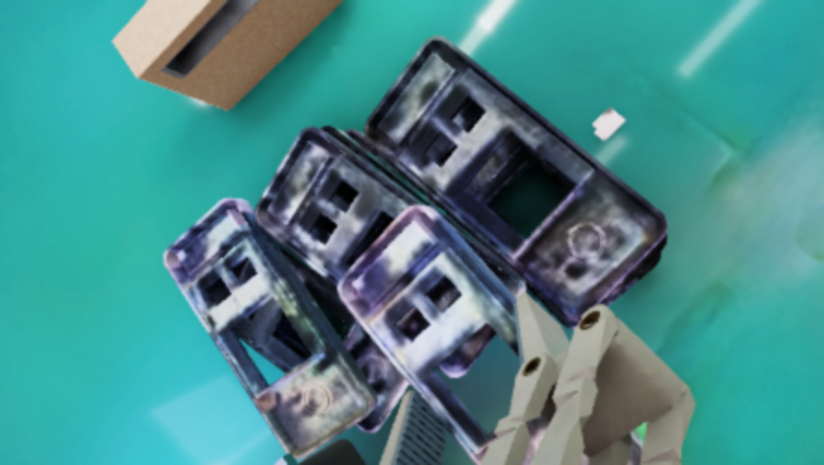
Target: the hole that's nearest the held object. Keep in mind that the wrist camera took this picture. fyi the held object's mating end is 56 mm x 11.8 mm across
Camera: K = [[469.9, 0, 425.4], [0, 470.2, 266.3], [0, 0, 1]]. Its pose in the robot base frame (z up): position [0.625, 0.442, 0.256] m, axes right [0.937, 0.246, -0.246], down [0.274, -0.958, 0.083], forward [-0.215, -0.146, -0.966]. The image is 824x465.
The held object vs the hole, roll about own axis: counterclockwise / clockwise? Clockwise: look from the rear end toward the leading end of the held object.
Counterclockwise
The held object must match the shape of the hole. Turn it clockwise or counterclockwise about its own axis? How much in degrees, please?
Clockwise, 6°
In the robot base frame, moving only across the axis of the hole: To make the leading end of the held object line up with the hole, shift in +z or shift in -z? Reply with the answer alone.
-z
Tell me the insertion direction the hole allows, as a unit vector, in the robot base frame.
[-0.77, 0.63, 0.00]
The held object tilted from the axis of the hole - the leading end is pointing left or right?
Left
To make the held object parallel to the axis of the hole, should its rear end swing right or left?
Left
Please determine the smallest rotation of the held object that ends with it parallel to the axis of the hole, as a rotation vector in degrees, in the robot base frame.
[2, 3, -7]
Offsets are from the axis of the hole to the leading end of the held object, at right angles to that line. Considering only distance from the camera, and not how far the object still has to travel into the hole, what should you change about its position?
Move it farther from the camera
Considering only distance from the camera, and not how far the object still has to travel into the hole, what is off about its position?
It is too close to the camera
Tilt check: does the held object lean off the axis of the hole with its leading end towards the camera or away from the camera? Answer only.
Away
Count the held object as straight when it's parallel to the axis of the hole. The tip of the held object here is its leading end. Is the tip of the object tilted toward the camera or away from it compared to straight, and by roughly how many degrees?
Away from the camera, 6°
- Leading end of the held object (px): [378, 243]
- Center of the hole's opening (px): [214, 31]
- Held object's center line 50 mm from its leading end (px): [455, 333]
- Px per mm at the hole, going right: 2.1
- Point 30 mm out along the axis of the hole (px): [248, 80]
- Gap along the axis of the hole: 132.8 mm
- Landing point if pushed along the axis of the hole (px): [212, 3]
